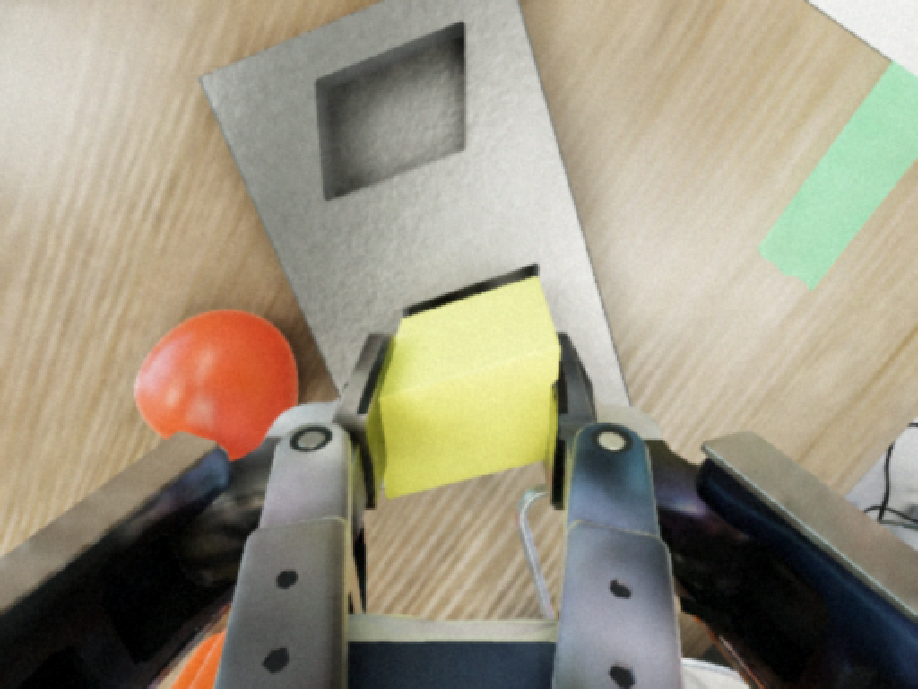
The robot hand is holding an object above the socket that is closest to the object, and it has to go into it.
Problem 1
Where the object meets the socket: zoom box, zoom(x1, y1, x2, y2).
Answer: zoom(300, 220, 570, 490)
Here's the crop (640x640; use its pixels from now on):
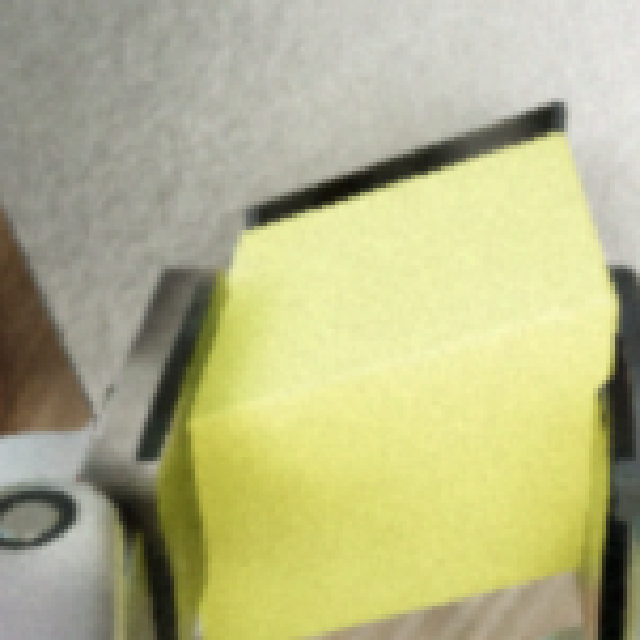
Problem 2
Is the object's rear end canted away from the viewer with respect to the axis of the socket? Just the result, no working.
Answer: Yes
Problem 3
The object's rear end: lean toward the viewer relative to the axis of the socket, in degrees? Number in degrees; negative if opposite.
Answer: -11
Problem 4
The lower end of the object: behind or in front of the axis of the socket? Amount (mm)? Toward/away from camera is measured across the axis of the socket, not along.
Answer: 0.4 mm behind
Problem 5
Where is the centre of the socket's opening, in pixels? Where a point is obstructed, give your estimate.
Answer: (403, 276)
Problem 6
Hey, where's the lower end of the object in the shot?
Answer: (399, 291)
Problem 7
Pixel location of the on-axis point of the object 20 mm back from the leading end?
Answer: (396, 379)
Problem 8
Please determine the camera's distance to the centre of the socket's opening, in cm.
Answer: 14.9 cm
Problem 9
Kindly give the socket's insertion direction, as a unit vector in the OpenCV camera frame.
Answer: [0.02, -0.28, 0.96]
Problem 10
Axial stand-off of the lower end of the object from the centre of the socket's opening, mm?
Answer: 5.2 mm
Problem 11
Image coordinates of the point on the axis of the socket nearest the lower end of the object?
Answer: (403, 288)
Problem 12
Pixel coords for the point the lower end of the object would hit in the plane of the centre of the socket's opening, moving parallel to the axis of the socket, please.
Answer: (399, 279)
